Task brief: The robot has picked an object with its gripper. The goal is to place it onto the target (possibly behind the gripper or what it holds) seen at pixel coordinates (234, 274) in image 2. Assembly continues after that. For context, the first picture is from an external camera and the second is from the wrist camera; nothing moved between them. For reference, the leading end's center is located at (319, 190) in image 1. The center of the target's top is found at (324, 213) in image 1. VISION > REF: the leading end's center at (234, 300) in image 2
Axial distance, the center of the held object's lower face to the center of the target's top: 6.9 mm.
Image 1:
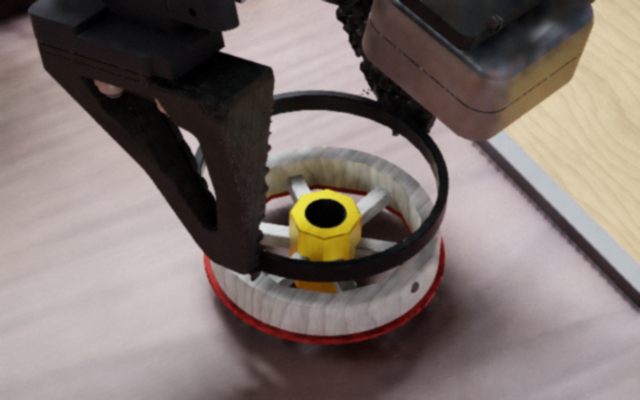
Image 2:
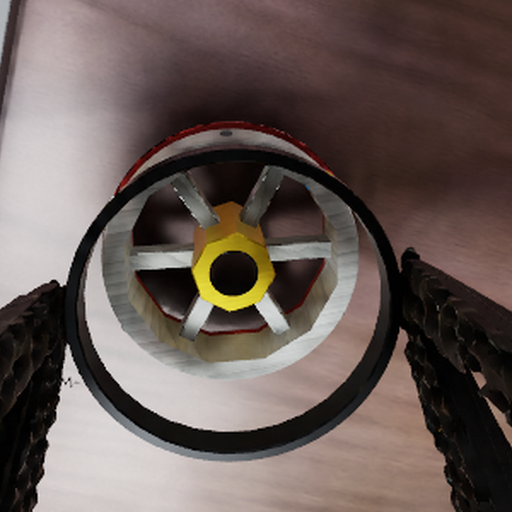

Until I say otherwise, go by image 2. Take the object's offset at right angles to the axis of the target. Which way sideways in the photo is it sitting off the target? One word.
left
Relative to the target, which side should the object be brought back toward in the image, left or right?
Right
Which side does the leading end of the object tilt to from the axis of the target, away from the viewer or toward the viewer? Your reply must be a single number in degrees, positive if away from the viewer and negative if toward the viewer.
1
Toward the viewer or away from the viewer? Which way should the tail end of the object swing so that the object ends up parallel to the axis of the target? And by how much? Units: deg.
Away, 1°
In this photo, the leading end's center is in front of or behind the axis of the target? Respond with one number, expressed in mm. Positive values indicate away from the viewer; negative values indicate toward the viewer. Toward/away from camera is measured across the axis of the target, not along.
3
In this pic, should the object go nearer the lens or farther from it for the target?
Nearer
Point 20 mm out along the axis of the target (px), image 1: (326, 161)
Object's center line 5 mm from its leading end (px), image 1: (320, 177)
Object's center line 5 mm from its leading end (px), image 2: (235, 313)
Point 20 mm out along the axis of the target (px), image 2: (240, 324)
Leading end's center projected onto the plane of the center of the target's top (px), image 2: (232, 284)
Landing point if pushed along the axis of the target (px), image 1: (319, 207)
